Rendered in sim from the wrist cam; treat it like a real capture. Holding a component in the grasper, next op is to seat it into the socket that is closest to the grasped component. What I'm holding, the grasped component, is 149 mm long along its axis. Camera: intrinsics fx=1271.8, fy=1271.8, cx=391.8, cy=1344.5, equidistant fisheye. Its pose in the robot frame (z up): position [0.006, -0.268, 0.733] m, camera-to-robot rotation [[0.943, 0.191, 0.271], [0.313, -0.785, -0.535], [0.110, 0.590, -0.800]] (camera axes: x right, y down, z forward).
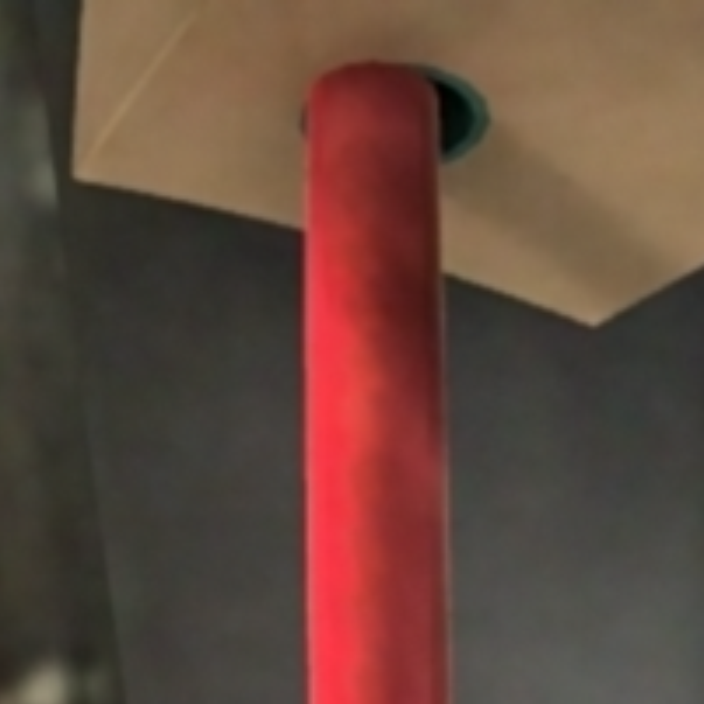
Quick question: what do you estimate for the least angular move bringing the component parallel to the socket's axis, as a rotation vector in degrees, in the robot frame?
[-2, 0, 2]

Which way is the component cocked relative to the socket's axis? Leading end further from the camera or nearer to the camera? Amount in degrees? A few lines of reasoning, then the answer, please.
Leading end at (372, 99)
30 mm back along its center line: (378, 392)
If it were straight, that would be at (393, 387)
The difference has a component of 3.9 px further from the camera
At about 6.64 px/mm, that's 3.9 / 6.64 = 0.6 mm
Its back end leans asin(0.6 / 30) = 1° that way, so its leading end points nearer to the camera
=> 1 degree nearer

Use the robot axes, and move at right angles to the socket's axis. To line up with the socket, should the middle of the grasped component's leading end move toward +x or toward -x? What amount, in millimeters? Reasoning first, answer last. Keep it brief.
Move to the right ≈ 1.6 mm, along [0.92, 0.38, 0.13]
Move further from the camera ≈ 3.7 mm, along [0.26, -0.33, -0.91]
x: 1.6 × 0.92 + 3.7 × 0.26 = 2.4 mm
=> 2.4 mm +x

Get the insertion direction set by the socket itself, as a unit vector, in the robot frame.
[-0.30, 0.86, -0.41]

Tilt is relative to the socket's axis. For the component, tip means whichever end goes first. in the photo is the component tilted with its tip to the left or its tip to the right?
right

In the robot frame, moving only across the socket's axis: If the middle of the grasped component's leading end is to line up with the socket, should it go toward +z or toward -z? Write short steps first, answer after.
Move to the right ≈ 1.6 mm, along [0.92, 0.38, 0.13]
Move further from the camera ≈ 3.7 mm, along [0.26, -0.33, -0.91]
z: 1.6 × 0.13 + 3.7 × -0.91 = -3.2 mm
=> -z

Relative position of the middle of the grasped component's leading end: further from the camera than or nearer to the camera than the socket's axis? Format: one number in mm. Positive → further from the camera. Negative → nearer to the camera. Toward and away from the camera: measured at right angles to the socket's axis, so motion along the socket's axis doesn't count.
-3.7

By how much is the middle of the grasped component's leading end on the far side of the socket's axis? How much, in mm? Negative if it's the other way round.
-3.7

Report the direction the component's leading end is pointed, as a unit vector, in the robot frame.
[-0.27, 0.88, -0.38]

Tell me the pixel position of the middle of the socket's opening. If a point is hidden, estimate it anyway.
(394, 120)

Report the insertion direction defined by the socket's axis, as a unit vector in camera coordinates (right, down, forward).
[-0.05, -0.97, -0.22]

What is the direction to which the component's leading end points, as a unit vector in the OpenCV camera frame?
[-0.02, -0.97, -0.24]

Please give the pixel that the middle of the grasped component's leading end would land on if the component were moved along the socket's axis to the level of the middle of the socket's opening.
(371, 94)

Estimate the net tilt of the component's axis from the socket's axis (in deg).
2
